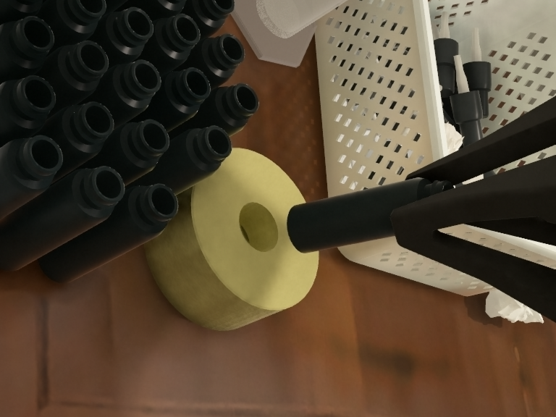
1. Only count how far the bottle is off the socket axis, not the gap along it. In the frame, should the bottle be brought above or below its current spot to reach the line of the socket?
Above
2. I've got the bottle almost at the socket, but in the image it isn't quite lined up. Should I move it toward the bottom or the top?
top
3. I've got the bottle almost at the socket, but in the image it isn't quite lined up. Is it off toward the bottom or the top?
bottom
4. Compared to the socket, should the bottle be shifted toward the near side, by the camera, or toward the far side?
Toward the far side, 8 mm.
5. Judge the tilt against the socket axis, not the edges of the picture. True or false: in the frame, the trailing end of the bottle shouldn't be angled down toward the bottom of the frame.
True
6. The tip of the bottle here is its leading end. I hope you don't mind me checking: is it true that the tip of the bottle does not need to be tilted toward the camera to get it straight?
Yes
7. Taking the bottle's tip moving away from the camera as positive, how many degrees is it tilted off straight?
-6.2°
